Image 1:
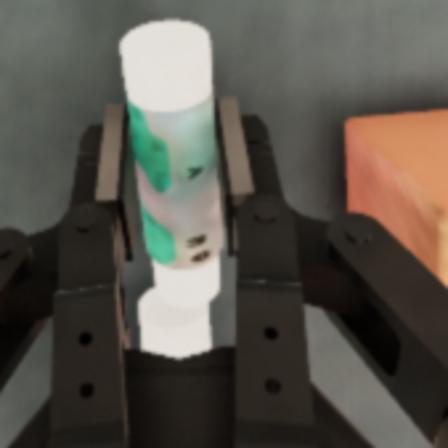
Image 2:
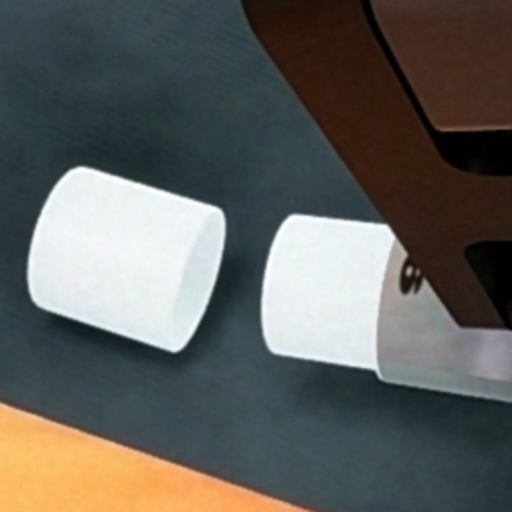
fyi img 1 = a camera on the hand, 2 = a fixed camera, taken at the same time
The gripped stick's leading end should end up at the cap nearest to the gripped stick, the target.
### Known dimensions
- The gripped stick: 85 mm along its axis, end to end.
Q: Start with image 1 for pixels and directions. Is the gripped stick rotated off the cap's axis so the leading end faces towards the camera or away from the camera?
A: Away

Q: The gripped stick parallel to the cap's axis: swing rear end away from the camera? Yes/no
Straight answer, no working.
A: Yes

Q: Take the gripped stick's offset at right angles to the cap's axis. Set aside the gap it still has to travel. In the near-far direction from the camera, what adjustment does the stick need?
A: Move it farther from the camera.

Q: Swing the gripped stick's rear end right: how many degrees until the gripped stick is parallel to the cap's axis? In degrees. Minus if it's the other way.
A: 1
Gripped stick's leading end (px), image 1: (187, 282)
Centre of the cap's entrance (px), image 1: (173, 304)
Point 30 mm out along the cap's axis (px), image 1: (167, 222)
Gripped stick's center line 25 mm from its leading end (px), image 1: (181, 219)
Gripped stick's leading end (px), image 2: (285, 284)
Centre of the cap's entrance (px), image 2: (197, 281)
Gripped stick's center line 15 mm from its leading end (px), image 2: (387, 298)
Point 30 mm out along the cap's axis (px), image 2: (381, 339)
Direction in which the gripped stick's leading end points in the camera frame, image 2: [-0.92, -0.16, 0.36]
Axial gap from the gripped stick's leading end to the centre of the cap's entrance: 15.5 mm
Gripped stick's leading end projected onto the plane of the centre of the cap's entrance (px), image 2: (186, 253)
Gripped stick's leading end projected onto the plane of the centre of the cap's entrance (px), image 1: (190, 325)

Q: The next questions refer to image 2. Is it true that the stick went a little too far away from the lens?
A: No

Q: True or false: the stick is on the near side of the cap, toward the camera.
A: True
